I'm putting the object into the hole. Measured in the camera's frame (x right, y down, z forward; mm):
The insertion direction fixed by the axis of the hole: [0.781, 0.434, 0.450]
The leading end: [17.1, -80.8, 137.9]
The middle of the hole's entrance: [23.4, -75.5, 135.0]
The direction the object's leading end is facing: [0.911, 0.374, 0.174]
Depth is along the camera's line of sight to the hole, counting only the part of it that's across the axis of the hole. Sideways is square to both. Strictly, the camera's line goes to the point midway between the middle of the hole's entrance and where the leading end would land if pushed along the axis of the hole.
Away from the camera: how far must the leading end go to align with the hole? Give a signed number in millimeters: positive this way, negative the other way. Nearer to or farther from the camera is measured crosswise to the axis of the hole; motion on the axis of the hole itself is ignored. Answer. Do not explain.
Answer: -6
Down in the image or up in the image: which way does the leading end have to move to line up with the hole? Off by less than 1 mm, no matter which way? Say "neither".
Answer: up
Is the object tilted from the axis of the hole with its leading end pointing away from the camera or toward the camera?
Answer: toward
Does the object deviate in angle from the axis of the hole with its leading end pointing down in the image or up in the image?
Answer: up
